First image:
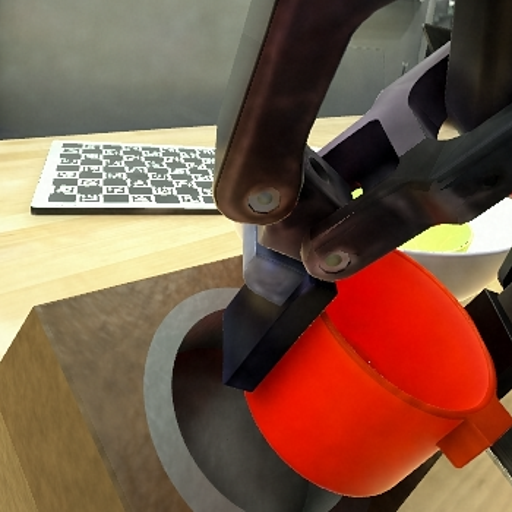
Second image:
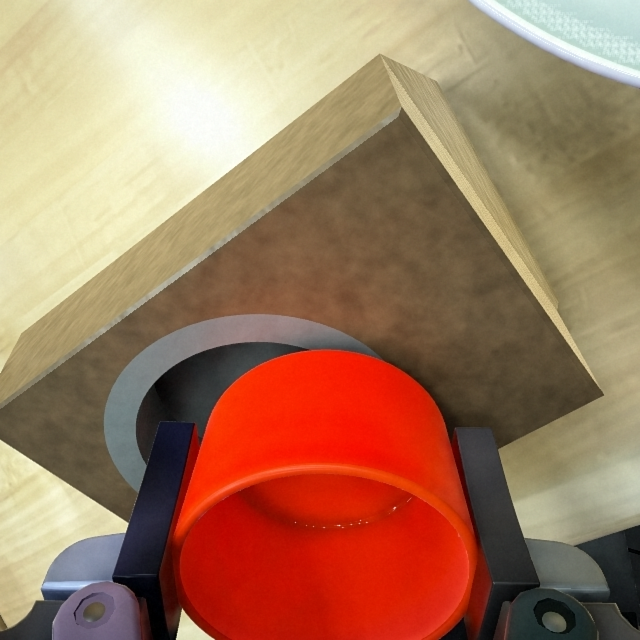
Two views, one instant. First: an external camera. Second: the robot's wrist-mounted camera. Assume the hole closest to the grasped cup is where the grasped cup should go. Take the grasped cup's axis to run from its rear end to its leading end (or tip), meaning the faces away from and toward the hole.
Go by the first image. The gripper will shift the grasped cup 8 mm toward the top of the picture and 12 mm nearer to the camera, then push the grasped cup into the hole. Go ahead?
Not yet. Tilt the grasped cup's rear end 5° toward the bottom of the picture, pivoting on its leading end. Then make that move, and guide it straight in.

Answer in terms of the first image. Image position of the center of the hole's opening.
(270, 400)

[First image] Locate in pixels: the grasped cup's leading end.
(323, 398)

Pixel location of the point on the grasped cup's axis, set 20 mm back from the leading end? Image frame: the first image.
(366, 351)

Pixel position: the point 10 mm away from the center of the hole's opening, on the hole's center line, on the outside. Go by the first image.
(292, 379)

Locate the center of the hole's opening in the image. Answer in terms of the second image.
(260, 438)

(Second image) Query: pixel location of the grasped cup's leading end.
(325, 441)

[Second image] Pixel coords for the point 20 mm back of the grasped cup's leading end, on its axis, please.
(324, 513)

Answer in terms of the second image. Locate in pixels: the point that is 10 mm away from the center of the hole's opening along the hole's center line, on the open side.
(258, 473)

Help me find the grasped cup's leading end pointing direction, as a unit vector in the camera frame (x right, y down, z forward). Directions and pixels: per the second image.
[0.02, -0.52, 0.85]

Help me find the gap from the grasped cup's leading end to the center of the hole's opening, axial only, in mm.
4 mm

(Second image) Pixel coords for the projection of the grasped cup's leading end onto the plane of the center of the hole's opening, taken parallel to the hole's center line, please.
(325, 429)

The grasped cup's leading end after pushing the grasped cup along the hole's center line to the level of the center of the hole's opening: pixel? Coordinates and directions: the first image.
(315, 404)
